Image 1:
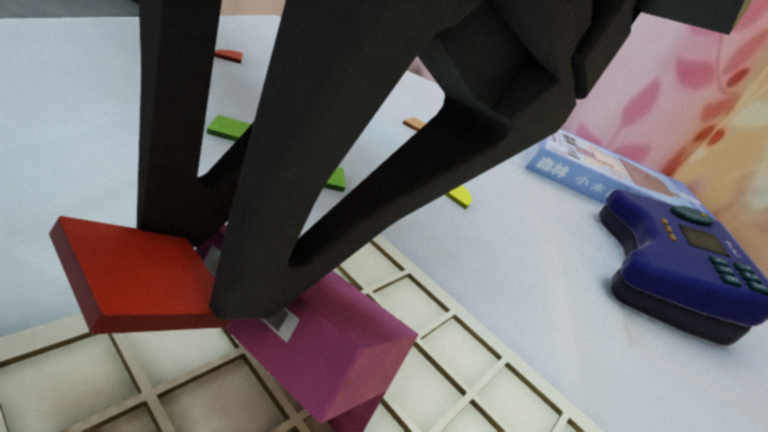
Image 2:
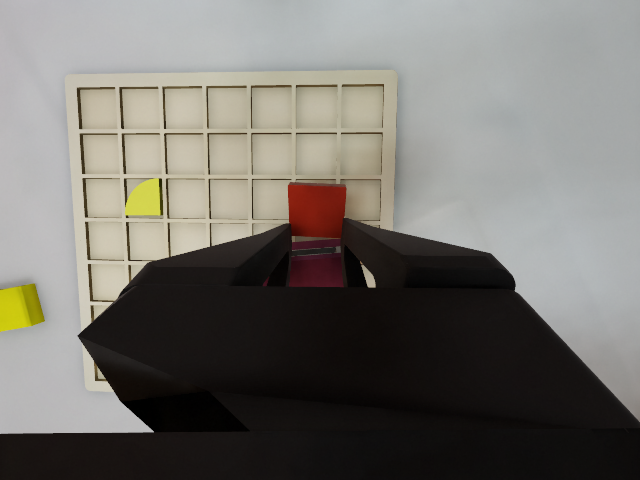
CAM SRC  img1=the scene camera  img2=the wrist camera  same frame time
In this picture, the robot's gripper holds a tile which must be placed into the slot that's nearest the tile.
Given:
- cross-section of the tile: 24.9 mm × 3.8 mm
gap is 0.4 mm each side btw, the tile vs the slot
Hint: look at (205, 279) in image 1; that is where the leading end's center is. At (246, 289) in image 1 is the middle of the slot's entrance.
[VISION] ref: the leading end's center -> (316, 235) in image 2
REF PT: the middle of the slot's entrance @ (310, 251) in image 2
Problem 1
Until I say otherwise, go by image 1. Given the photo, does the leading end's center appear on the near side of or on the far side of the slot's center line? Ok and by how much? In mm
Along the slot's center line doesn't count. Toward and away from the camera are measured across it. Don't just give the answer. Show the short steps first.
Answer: Image 1: leading end at (205, 279), slot at (246, 289)
Image 2: leading end at (316, 235), slot at (310, 251)
Let g be the gap along the axis, d the offset away from image 1's camera, and s the offset downward in image 1
s ≈ -2.1 mm
In image 1 it looks 8.4 mm out along the axis: 0.69 g + 0.72 d + 0.01 s = 8.4
In image 2 it looks 3.4 mm across the axis (right is positive): 0.84 d - 0.54 s = 3.4
Solving: g = 9.4 mm, d = 2.7 mm
=> Far side, 2.7 mm

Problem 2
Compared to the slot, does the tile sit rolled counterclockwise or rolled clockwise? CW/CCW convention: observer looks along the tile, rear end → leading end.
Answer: Clockwise

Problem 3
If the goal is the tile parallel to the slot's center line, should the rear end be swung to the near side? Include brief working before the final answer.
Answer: If it were straight, the tile would be seen about 49° from end-on
It's seen about 52° from end-on
Its rear end leans 52 - 49 = 3° to the far side, so its leading end points to the near side
=> Yes

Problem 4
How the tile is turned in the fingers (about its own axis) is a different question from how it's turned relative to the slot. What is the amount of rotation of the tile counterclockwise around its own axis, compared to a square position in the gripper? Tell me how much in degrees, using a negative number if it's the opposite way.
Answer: -4
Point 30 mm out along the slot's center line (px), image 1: (112, 288)
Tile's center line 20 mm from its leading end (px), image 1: (105, 271)
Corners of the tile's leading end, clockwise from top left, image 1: (186, 236), (239, 313), (228, 327), (177, 249)
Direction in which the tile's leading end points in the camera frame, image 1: [0.47, 0.19, 0.86]
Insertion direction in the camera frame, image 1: [0.43, 0.17, 0.89]
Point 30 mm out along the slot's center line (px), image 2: (306, 194)
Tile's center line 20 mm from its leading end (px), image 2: (317, 195)
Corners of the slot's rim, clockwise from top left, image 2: (284, 251), (335, 247), (336, 252), (284, 256)
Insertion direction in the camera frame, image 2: [0.03, 0.85, 0.52]
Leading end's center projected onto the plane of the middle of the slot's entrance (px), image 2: (317, 251)
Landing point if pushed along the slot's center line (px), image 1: (239, 280)
